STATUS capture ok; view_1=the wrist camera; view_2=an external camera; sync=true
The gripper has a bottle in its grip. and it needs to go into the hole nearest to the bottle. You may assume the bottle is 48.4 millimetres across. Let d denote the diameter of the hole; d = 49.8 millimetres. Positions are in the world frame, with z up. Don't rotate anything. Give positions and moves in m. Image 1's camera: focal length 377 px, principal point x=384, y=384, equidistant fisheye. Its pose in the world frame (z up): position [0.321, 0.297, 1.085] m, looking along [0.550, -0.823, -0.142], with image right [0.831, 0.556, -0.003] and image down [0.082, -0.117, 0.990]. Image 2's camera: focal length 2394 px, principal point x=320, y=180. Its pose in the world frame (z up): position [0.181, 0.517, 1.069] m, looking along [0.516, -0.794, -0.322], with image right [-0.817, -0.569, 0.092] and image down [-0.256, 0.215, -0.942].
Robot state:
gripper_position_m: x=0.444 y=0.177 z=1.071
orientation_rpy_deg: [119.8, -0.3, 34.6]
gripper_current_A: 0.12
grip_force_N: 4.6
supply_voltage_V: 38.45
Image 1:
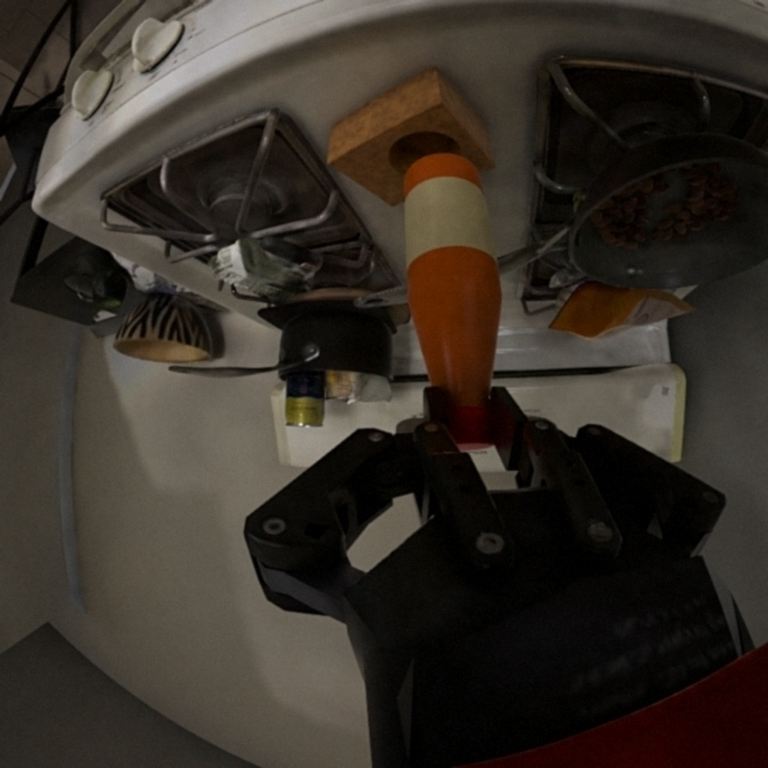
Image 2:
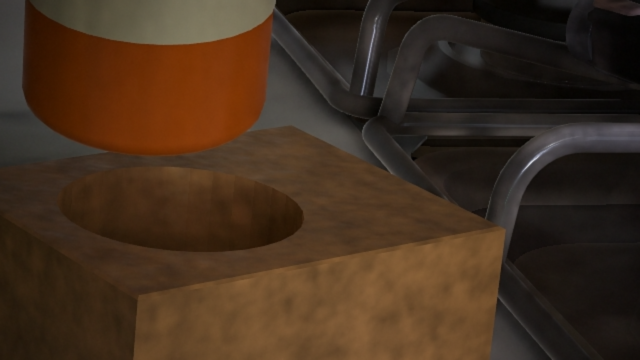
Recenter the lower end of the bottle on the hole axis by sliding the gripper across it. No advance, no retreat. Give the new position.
x=0.438 y=0.170 z=1.071
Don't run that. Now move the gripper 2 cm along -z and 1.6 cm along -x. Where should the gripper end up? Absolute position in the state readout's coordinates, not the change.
x=0.428 y=0.177 z=1.051
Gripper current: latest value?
0.12 A
